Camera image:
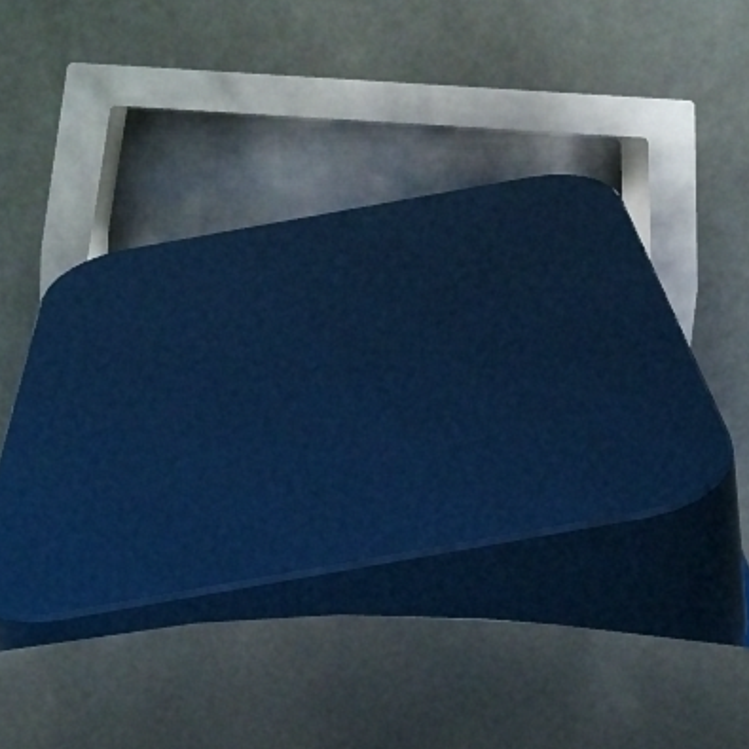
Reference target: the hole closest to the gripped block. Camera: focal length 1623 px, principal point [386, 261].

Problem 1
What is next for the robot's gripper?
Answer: Tilt the gripped block's rear end 13° nearer to the camera, pivoting on its leading end. Roll it 14° clockwise, as seen from its rear end. Move the gripped block 4.6 mm nearer to the camera. Then push it straight in.
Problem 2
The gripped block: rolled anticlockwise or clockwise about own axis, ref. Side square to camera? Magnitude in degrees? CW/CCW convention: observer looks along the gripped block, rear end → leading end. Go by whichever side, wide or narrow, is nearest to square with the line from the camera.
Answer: anticlockwise, 5°
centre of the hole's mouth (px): [365, 361]
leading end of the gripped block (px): [371, 426]
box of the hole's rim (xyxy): [78, 103, 669, 597]
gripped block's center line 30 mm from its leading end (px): [388, 592]
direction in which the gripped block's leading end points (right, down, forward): [-0.06, -0.45, 0.89]
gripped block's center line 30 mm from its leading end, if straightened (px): [378, 532]
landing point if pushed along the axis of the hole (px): [369, 397]
